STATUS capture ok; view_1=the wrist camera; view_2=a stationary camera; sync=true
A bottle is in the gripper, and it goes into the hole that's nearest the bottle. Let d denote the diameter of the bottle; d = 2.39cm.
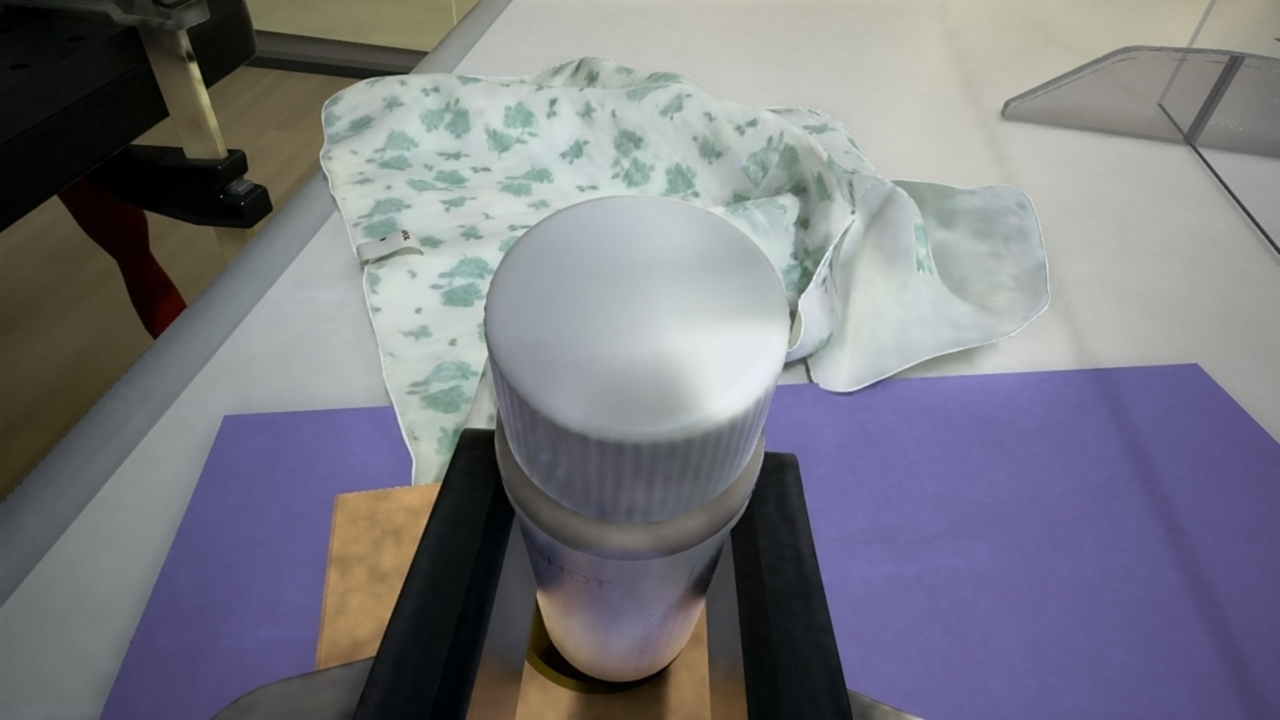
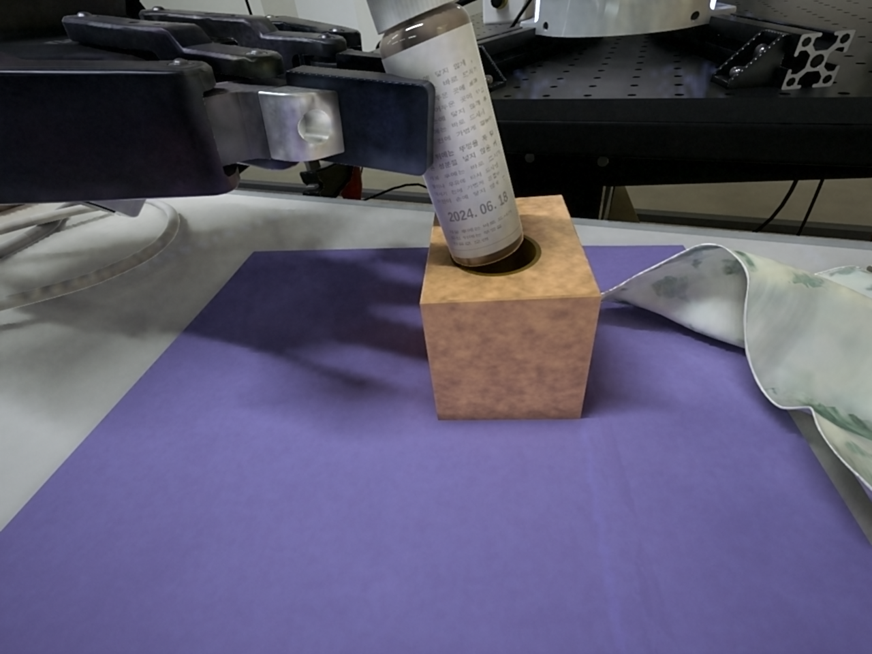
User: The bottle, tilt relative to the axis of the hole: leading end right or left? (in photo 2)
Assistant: right
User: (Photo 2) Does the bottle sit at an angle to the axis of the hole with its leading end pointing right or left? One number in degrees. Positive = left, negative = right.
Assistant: -14
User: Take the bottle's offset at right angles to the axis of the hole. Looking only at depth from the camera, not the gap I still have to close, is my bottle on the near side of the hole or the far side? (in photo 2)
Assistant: It's on the near side.
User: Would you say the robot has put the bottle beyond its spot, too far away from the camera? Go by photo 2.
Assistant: No
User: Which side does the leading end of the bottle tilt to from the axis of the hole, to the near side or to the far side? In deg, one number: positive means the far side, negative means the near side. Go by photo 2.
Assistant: -4
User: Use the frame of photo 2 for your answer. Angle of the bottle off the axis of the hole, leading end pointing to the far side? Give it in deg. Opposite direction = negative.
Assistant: -4
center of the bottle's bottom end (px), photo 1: [619, 602]
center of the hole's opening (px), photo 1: [601, 600]
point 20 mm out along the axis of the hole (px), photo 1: [605, 528]
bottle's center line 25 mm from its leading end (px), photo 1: [623, 551]
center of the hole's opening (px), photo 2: [495, 251]
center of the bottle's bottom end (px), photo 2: [488, 249]
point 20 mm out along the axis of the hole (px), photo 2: [494, 193]
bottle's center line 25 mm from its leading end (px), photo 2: [465, 174]
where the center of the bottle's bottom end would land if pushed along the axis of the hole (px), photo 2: [488, 256]
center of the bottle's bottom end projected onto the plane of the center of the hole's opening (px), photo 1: [619, 610]
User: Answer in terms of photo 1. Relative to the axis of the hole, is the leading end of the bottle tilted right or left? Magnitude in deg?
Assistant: right, 1°
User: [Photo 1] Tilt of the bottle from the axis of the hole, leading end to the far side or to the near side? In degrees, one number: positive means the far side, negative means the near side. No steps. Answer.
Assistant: 14
